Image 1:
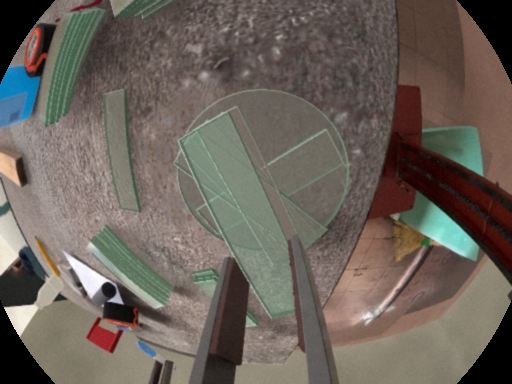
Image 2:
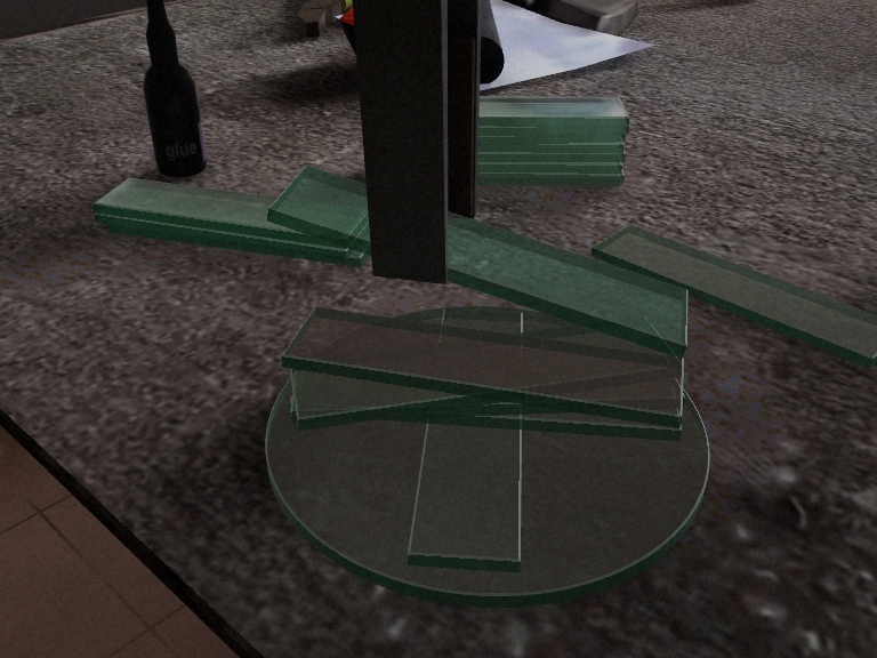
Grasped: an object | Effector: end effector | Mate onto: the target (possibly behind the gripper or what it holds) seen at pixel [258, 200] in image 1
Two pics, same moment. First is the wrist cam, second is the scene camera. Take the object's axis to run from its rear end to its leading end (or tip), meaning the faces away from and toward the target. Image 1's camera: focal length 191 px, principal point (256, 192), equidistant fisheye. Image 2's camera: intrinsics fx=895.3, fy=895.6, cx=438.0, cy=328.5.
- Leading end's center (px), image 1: (254, 233)
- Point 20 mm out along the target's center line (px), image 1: (256, 217)
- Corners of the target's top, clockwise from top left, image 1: (193, 128), (236, 105), (306, 254), (273, 265)
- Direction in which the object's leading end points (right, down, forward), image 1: [0.15, -0.22, 0.96]
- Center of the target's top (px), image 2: (484, 356)
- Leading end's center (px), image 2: (481, 262)
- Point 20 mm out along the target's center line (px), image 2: (486, 301)
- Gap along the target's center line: 32.2 mm
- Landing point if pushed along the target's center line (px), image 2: (478, 353)
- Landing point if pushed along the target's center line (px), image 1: (257, 203)
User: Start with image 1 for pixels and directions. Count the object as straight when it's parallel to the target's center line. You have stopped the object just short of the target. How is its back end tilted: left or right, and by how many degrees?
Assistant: Left, 6.2°
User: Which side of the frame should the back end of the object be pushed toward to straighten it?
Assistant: Right
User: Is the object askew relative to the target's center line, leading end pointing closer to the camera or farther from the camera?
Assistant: Farther
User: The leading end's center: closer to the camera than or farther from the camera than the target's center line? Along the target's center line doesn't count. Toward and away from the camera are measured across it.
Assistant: Farther
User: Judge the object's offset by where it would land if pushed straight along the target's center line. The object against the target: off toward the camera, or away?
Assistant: away
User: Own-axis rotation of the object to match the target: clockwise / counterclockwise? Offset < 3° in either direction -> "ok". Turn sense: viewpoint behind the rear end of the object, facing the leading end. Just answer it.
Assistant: ok
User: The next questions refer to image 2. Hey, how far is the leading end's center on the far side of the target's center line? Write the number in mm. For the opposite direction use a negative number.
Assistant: 1.6
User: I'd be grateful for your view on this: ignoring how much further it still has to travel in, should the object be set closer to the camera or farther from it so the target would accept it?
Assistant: closer
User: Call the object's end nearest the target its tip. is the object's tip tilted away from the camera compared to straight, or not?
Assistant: yes
